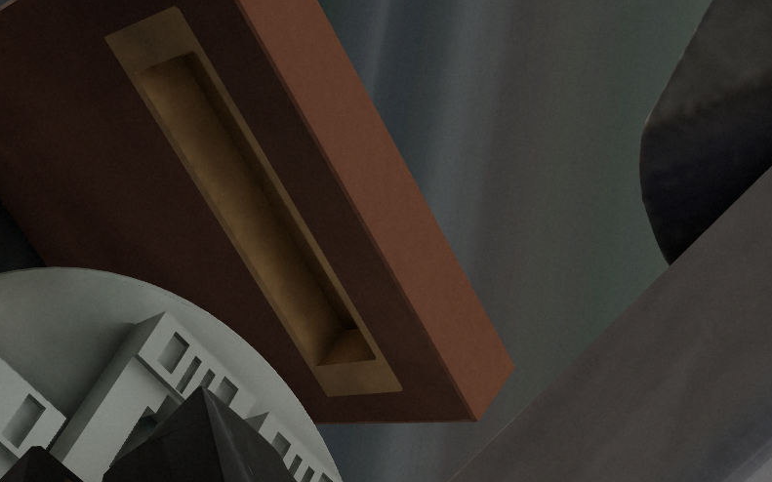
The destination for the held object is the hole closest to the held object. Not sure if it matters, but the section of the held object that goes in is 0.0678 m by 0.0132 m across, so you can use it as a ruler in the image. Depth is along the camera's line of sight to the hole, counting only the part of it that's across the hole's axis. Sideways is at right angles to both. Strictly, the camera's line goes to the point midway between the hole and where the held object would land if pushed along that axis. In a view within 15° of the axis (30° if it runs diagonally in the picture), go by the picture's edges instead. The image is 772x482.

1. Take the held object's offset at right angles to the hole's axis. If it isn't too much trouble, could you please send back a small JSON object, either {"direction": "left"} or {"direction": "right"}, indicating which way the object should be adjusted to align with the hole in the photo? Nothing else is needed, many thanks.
{"direction": "left"}

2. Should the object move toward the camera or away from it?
away

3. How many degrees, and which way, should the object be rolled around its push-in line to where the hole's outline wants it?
8° clockwise.

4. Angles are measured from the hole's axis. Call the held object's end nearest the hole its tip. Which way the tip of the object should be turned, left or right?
It should be turned to the right.

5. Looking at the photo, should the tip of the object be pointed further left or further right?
It should be pointed further right.
